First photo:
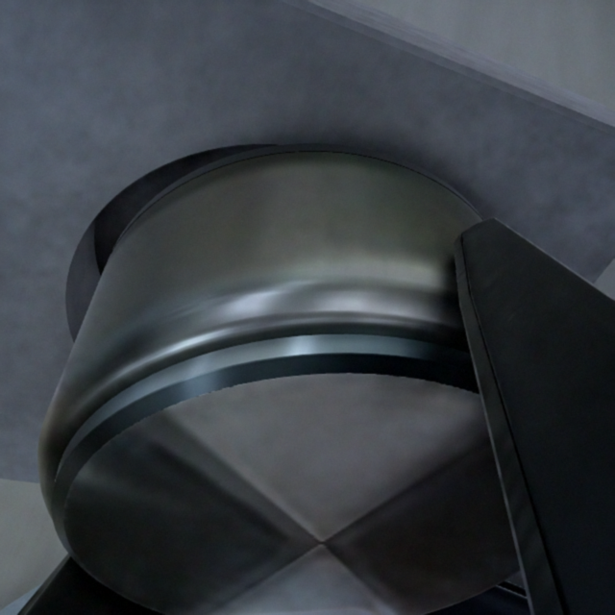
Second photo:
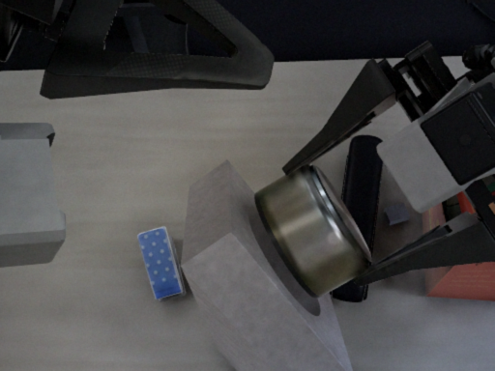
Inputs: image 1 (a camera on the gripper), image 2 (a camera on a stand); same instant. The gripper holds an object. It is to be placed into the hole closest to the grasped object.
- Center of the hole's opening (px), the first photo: (265, 327)
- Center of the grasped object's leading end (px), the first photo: (306, 332)
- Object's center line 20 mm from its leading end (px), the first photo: (313, 424)
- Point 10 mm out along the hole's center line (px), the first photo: (267, 364)
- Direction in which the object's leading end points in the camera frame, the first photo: [-0.05, -0.65, 0.76]
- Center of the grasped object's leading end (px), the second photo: (287, 244)
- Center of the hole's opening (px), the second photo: (284, 262)
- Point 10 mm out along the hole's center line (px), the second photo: (299, 252)
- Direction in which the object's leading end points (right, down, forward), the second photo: [-0.84, 0.51, 0.19]
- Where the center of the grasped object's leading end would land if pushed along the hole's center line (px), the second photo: (278, 250)
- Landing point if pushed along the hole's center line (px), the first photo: (303, 310)
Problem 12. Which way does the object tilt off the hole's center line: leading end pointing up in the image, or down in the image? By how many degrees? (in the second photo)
3.5 deg up
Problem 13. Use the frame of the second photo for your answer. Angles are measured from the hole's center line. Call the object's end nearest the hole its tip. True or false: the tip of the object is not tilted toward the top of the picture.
False
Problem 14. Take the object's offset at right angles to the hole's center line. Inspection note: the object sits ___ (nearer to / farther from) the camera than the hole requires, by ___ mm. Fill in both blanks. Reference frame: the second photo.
Farther from, 2.5 mm
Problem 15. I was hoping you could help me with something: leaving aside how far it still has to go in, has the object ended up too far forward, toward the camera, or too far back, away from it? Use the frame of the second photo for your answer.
back
